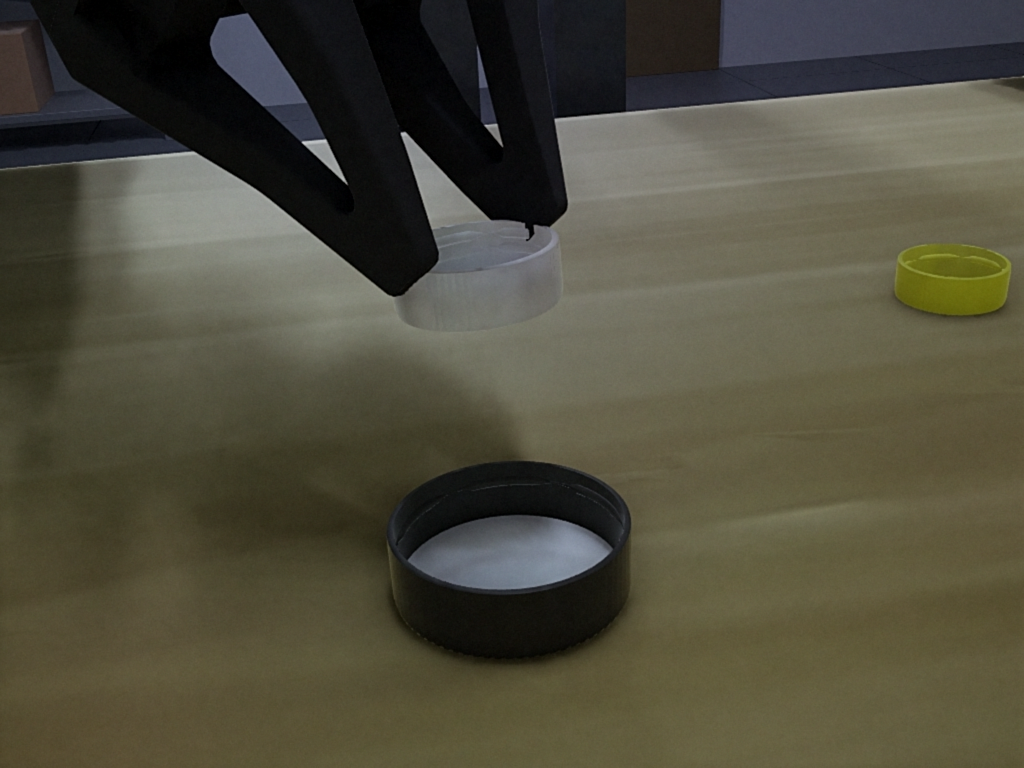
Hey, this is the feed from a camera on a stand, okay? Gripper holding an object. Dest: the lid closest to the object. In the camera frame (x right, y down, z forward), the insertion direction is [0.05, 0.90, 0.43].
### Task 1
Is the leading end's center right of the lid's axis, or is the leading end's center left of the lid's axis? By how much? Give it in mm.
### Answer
Left, 2.9 mm

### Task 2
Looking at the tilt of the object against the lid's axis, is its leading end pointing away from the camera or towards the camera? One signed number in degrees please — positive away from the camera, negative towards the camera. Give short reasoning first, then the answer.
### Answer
Leading end at (479, 303)
10 mm back along its center line: (473, 249)
If it were straight, that would be at (476, 250)
The difference has a component of 0.8 px away from the camera
At about 1.86 px/mm, that's 0.8 / 1.86 = 0.4 mm
Its rear end leans asin(0.4 / 10) = 2° that way, so its leading end points towards the camera
=> -2

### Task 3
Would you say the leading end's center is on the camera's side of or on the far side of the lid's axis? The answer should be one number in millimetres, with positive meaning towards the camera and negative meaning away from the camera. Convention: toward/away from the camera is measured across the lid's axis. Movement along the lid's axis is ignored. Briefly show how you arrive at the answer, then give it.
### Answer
Leading end at (479, 303), lid at (508, 520)
Gap along the axis ≈ 34.2 mm
Pushed straight in, it lands at (489, 469)
Its miss has a component of 51.5 px away from the camera
Scale that way ≈ 2.82 px/mm
Offset = 51.5 / 2.82 = 18.3 mm
=> -18.3

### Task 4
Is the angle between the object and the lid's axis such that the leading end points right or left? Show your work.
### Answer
Leading end at (479, 303)
10 mm back along its center line: (473, 249)
If it were straight, that would be at (476, 250)
The difference has a component of 3.3 px left
At about 5.73 px/mm, that's 3.3 / 5.73 = 0.6 mm
Its rear end leans asin(0.6 / 10) = 3° that way, so its leading end points right
=> Right

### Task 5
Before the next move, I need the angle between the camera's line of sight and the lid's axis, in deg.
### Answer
58°

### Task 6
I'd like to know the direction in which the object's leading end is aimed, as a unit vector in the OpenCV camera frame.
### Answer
[0.10, 0.91, 0.40]

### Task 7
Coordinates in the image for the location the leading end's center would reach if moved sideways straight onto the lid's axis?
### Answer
(499, 343)
